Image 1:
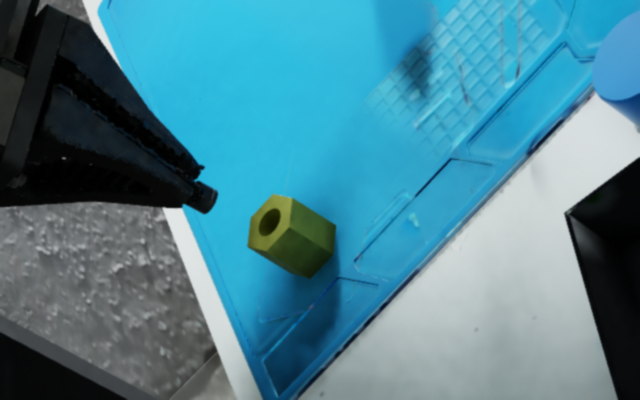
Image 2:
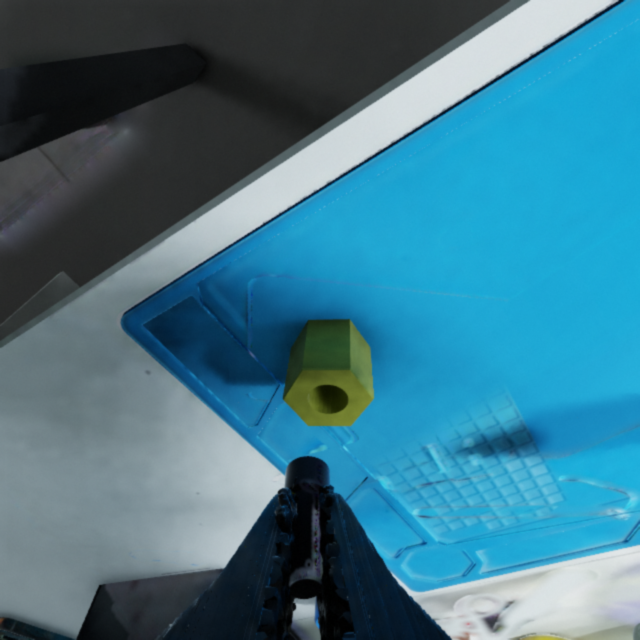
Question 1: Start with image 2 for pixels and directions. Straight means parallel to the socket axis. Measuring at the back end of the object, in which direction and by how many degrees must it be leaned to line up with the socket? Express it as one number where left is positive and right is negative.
+3.2°
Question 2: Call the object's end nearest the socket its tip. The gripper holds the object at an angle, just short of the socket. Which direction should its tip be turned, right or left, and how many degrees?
Right, 3.2 degrees
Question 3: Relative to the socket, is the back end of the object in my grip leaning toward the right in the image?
Yes
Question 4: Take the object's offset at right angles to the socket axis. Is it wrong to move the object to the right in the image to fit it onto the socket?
No
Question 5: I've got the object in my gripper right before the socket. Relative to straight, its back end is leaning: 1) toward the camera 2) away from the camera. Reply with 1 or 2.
1
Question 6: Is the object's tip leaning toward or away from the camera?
It's leaning away from the camera.
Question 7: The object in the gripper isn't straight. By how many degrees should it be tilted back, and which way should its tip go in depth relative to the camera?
10.1°, tip toward the camera
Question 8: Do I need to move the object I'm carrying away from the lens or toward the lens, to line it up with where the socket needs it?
I need to move it away from the lens.
